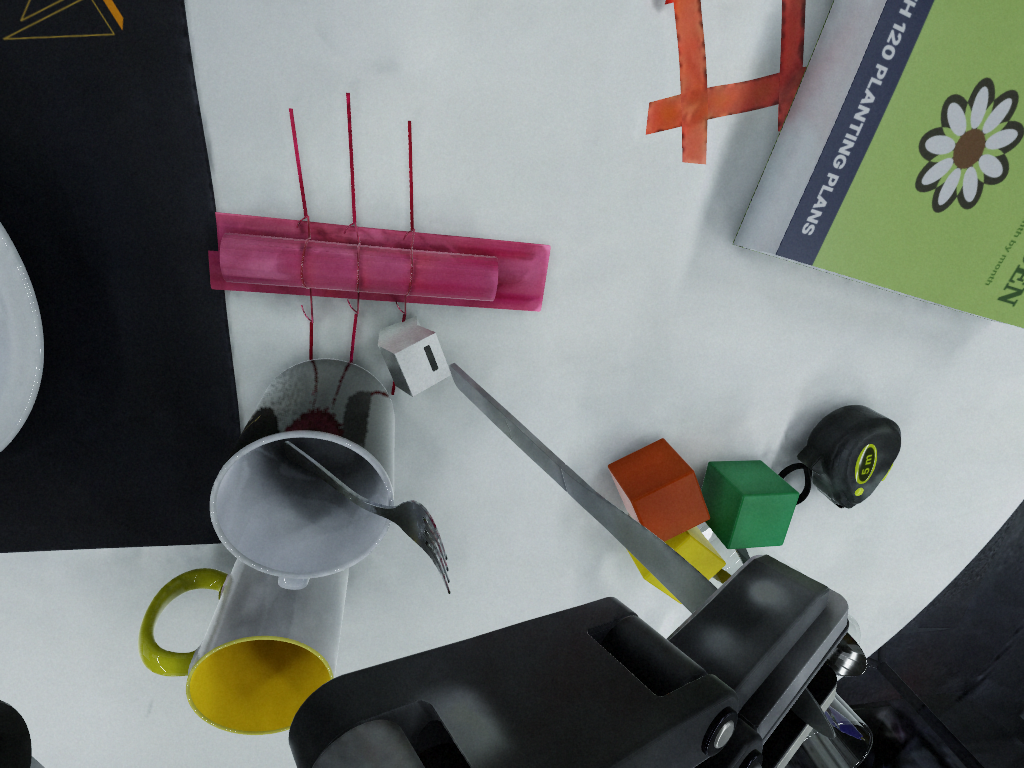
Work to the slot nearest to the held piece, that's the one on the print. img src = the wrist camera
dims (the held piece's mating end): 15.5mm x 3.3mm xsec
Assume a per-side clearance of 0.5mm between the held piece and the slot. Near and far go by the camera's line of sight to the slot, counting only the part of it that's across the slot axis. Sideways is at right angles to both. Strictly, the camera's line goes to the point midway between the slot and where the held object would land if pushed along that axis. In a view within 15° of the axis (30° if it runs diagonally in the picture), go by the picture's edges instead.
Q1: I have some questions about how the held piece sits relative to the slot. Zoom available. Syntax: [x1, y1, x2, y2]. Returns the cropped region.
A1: [360, 300, 510, 450]
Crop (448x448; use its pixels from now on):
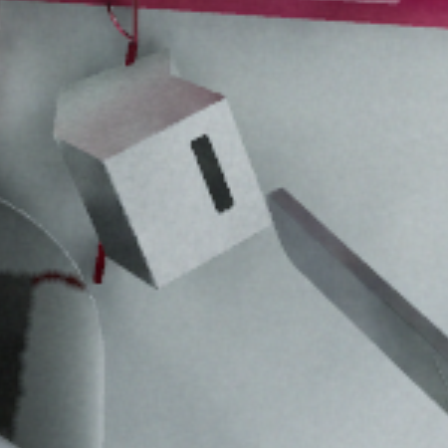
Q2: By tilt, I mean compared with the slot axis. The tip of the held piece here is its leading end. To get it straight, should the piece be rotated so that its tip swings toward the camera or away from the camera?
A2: Toward the camera
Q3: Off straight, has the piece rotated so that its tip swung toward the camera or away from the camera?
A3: Away from the camera
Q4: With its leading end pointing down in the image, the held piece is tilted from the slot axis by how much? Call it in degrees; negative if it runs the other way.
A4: -7
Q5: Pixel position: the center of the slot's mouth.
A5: (212, 174)
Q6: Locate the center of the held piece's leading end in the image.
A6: (281, 220)
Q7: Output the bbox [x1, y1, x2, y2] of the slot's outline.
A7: [189, 132, 235, 215]
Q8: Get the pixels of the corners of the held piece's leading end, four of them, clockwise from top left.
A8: (262, 193), (278, 186), (299, 246), (283, 253)
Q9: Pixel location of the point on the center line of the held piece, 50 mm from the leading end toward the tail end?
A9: (396, 326)
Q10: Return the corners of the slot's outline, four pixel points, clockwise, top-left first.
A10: (189, 142), (207, 132), (235, 205), (218, 215)
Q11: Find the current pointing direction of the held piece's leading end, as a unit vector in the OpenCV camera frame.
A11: [-0.44, -0.34, 0.83]
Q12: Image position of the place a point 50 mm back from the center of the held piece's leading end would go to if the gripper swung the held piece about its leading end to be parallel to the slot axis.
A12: (437, 299)
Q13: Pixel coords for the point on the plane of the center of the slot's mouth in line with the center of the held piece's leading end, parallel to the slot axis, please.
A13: (204, 181)
